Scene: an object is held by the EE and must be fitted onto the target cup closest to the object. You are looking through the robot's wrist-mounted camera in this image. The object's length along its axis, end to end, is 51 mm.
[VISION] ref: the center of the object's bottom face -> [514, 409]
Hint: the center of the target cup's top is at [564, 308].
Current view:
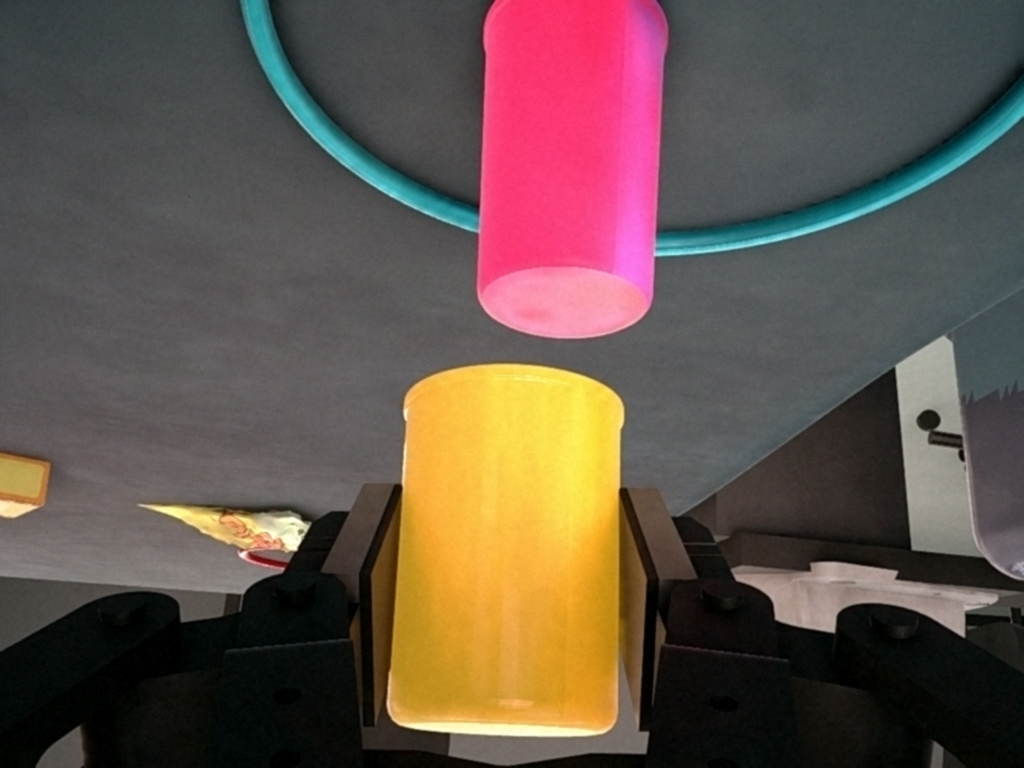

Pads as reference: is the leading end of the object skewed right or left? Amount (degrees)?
right, 1°
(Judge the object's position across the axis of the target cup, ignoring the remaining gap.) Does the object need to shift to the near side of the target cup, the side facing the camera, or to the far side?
near
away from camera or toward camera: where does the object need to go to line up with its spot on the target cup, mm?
toward camera, 13.3 mm
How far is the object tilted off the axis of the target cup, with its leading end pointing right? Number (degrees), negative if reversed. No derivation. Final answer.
-1
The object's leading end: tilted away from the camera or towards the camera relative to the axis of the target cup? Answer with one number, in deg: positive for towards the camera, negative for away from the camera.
-4
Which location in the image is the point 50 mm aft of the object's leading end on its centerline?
[502, 719]
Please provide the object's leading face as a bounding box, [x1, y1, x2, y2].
[405, 363, 623, 446]
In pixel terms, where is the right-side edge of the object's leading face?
[623, 412]
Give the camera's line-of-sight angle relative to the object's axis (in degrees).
68°
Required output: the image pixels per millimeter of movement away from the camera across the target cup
2.6
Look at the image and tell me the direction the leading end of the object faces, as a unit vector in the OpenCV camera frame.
[0.04, -0.92, 0.40]
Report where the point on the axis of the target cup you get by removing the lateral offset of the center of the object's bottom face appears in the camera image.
[560, 385]
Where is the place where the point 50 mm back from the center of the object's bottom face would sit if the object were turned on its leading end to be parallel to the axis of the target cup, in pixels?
[495, 720]
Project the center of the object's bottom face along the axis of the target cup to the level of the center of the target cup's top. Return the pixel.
[518, 338]
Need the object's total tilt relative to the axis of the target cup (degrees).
4°
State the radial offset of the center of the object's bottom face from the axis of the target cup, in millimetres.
15.2 mm
